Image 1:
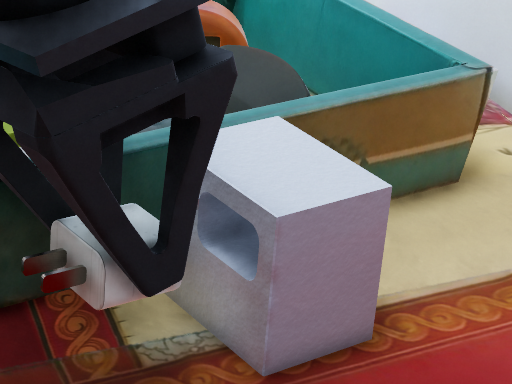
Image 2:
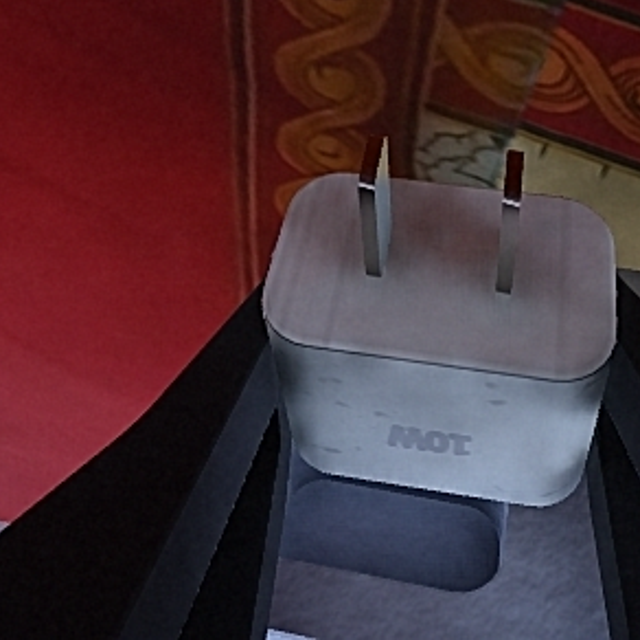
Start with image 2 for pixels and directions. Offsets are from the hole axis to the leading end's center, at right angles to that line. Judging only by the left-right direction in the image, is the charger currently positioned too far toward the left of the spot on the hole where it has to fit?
No

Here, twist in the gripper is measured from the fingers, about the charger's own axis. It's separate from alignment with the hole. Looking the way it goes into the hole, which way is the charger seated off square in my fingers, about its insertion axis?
Clockwise

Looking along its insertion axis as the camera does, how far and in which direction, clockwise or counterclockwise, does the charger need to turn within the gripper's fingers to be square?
It needs to turn 8° counterclockwise in the fingers.

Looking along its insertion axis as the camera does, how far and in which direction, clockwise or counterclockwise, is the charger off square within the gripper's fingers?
It's 8° clockwise off square in the fingers.
